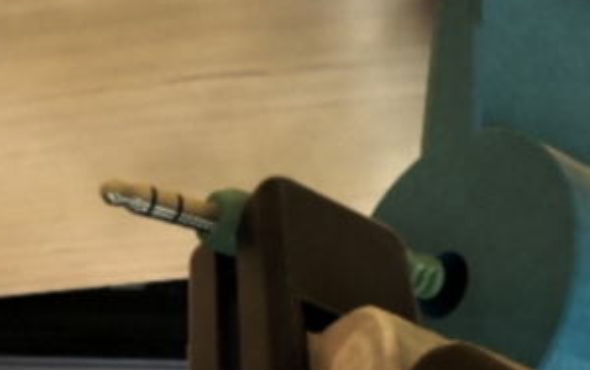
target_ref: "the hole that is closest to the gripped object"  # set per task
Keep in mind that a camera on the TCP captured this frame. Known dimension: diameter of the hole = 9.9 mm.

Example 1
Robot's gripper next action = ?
Tilt the gripped object's rear end 4.8 deg up in the image and 4.9 deg farther from the camera, pivoting on its leading end. Move the gripped object 2.9 mm farther from the camera. Then slide it straight in.
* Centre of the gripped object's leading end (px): (429, 277)
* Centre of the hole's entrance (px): (442, 285)
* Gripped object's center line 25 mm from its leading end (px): (286, 239)
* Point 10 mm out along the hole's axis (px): (389, 263)
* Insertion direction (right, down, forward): [0.80, 0.30, 0.51]
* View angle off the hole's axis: 50.0 deg
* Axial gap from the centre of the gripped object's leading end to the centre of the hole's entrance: 5.1 mm
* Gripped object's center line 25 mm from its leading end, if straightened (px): (282, 219)
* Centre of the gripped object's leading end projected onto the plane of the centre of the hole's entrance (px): (455, 288)
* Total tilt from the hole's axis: 6.8 deg
